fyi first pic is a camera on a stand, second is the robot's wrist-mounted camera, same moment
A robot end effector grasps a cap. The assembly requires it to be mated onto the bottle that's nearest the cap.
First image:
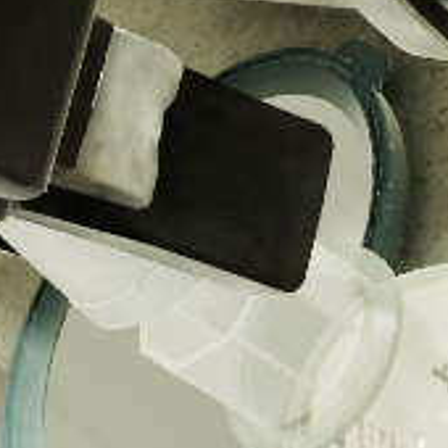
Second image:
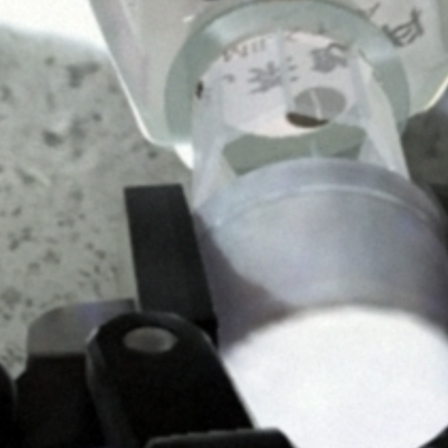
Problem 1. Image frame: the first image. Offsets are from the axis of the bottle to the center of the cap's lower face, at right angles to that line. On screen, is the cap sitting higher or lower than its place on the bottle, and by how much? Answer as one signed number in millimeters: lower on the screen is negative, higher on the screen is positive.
+2.9 mm
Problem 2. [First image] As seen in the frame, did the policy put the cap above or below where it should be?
Above
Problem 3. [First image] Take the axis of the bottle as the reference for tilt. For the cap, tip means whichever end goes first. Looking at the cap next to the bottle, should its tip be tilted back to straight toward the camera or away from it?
Its tip should be tilted back away from the camera.
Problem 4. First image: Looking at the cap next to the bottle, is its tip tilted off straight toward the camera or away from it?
Its tip is tilted off toward the camera.
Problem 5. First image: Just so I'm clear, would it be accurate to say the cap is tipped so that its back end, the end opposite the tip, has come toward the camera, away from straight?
No
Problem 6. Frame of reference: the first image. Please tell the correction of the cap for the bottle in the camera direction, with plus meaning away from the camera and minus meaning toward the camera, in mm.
-1.7 mm
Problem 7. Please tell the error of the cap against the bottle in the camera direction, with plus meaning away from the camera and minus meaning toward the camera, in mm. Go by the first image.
+1.7 mm
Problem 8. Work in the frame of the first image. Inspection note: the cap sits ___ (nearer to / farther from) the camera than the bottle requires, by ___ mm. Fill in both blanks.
Farther from, 1.7 mm
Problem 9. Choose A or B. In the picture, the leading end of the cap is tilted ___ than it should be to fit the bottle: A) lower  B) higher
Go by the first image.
A
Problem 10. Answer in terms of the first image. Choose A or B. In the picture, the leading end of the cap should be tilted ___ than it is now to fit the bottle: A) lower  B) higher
B
